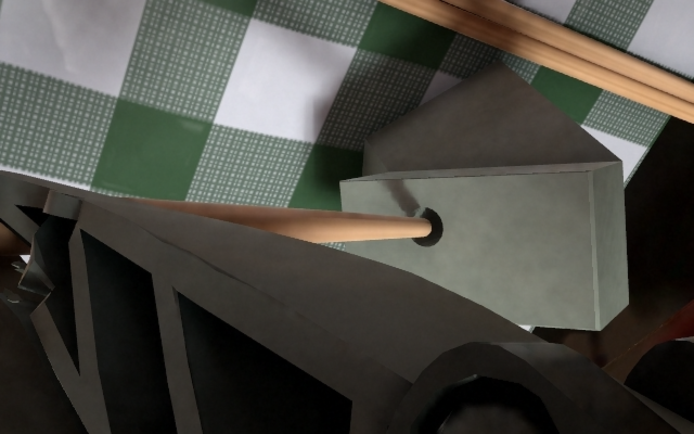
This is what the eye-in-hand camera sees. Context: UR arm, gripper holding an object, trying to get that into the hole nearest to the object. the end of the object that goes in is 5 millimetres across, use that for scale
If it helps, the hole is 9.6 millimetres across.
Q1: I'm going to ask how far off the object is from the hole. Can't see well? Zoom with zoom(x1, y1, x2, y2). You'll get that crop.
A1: zoom(340, 180, 460, 300)
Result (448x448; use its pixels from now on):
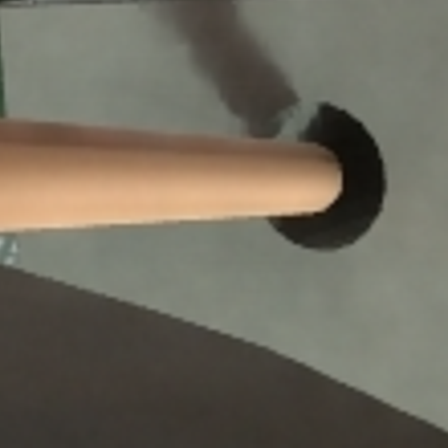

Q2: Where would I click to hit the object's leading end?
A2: [315, 178]

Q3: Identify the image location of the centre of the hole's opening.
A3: [317, 176]

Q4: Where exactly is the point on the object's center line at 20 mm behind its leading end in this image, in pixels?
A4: [192, 176]

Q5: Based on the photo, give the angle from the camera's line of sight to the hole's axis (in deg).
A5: 28.9

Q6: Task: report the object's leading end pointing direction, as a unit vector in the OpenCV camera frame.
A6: [0.44, 0.02, 0.90]

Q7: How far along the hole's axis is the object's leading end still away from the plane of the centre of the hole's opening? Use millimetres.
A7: 0.8 mm

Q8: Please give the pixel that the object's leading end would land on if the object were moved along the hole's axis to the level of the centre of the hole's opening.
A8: [320, 176]

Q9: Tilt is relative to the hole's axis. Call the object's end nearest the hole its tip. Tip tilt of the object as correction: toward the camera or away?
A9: As correction, the tip should be tilted 9.5° toward the camera.

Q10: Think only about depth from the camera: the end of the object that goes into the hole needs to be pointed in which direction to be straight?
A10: Toward the camera

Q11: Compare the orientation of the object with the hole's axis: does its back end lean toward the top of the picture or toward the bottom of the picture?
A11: up

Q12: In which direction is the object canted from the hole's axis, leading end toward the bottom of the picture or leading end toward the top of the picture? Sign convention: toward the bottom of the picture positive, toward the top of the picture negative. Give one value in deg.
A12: 6.4

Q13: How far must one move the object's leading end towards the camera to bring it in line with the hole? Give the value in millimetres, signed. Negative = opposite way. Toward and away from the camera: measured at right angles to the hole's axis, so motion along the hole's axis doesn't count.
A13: -0.2

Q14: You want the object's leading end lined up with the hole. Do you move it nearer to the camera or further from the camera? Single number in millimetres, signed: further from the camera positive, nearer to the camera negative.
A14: 0.2

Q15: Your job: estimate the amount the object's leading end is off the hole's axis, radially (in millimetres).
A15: 0.2
